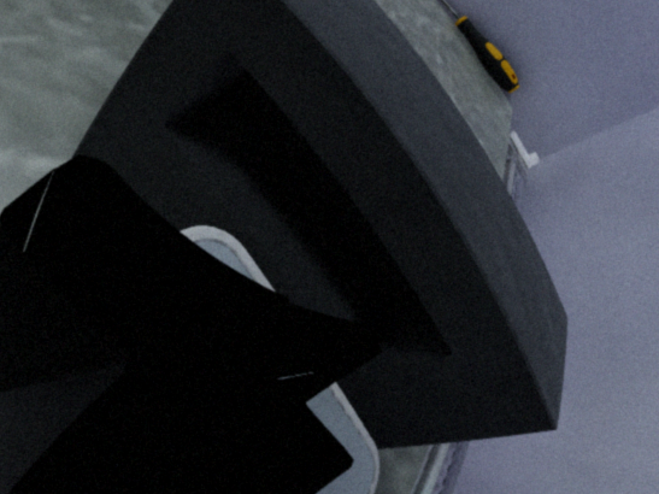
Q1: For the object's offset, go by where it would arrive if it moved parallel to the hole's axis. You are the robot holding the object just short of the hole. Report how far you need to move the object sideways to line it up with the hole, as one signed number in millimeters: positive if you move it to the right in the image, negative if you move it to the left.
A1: -10.3 mm
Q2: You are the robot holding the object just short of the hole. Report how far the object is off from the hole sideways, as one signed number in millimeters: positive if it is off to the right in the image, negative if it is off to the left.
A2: +10.3 mm
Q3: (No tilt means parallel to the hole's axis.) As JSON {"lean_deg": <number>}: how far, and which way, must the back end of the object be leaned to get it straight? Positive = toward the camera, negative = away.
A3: {"lean_deg": 7}
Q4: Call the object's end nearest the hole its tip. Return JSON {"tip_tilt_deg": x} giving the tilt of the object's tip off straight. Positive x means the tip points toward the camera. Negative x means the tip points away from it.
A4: {"tip_tilt_deg": 7}
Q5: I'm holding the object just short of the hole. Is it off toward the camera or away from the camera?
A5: It's off away from the camera.
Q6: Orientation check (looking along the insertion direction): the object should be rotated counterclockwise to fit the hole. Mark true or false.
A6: True
